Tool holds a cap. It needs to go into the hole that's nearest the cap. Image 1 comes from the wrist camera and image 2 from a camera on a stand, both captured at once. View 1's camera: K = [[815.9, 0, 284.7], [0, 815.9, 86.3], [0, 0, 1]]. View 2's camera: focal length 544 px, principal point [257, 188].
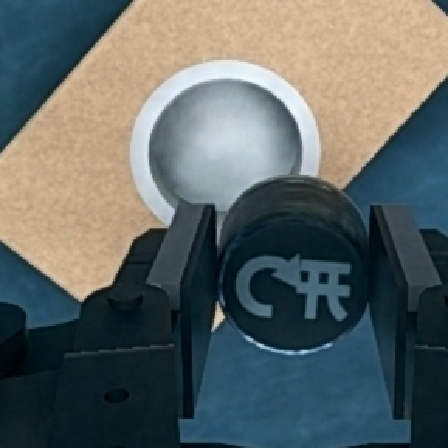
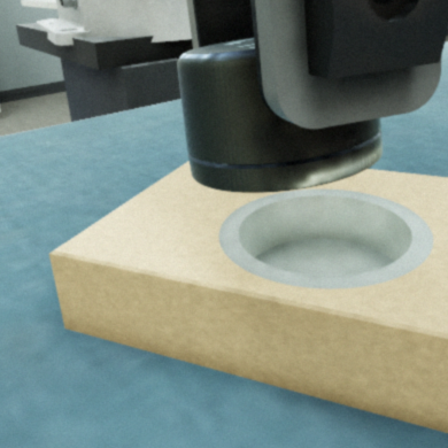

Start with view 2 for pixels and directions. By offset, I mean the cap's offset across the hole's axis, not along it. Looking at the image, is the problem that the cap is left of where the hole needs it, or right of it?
It's left of it.

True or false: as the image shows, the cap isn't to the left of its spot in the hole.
False

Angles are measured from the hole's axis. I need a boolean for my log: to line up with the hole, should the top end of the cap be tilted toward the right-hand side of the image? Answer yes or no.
yes

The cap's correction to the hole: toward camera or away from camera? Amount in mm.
Away from camera, 17.7 mm.

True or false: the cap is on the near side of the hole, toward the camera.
True

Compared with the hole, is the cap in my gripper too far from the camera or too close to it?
It's too close to the camera.

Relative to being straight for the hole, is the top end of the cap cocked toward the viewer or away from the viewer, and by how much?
Away from the viewer, 4°

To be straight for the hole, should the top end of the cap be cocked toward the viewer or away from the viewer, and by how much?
Toward the viewer, 4°
